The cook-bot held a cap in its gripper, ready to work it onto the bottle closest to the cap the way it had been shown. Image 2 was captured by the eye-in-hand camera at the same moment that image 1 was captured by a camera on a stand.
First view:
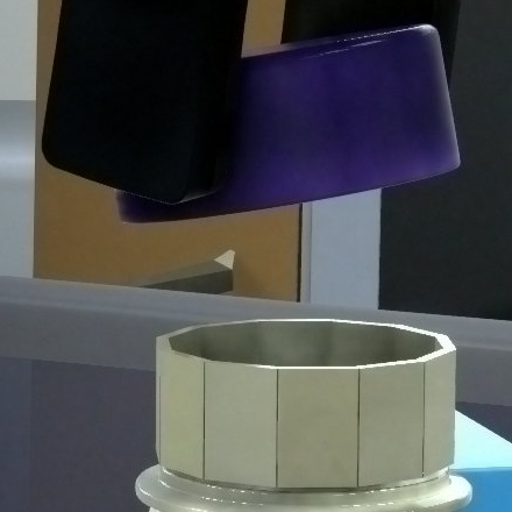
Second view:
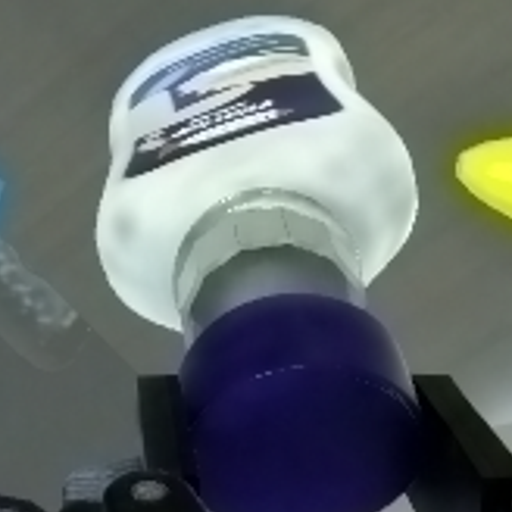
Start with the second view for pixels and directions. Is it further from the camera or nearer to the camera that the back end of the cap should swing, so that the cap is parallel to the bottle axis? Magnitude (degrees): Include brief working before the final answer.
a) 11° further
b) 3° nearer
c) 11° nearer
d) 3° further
If it were straight, the cap would be seen about 34° from end-on
It's seen about 45° from end-on
Its back end leans 45 - 34 = 11° further from the camera, so its leading end points nearer to the camera
=> c
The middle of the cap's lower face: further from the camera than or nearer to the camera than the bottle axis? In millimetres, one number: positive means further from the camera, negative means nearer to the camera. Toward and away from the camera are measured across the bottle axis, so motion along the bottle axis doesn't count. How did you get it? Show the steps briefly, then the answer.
The second view: leading end at [287, 382], bottle at [274, 322]
The first view: leading end at [291, 195], bottle at [304, 342]
Let g be the gap along the axis, d the offset away from the second view's camera, and s the offset to the right in the second view
s ≈ -0.1 mm
In the second view it looks 10.7 mm out along the axis: 0.51 g + 0.86 d = 10.7
In the first view it looks 17.6 mm out along the axis: 0.99 g + 0.06 d - 0.16 s = 17.6
Solving: g = 17.6 mm, d = 2.0 mm
=> +2.0
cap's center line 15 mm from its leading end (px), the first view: [270, 71]
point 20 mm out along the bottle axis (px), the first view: [307, 177]
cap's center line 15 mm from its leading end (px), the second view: [301, 447]
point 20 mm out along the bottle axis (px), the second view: [287, 380]
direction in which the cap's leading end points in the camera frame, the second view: [-0.01, -0.58, 0.81]
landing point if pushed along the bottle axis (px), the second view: [276, 331]
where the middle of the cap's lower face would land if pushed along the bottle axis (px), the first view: [289, 341]
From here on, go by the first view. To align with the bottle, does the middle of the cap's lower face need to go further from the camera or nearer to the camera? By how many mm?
nearer, 0.8 mm
